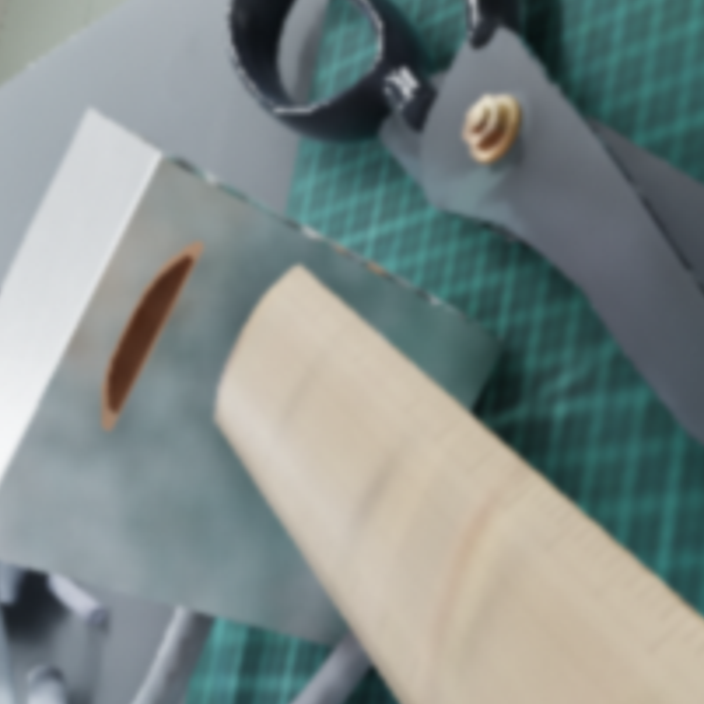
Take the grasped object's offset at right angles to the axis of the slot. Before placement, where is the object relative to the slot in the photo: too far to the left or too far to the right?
It's too far to the right.
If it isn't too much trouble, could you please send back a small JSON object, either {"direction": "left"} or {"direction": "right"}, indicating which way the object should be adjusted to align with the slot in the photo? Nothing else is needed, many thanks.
{"direction": "left"}
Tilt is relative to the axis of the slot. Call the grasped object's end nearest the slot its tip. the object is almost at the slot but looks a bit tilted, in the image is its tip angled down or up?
its tip is angled down.
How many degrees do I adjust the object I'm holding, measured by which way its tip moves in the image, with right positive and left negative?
-8°
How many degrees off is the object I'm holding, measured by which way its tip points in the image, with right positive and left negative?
8°
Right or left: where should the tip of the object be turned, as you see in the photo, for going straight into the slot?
left
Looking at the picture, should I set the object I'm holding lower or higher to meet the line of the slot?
lower
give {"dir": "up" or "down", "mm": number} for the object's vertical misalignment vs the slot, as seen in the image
{"dir": "up", "mm": 2}
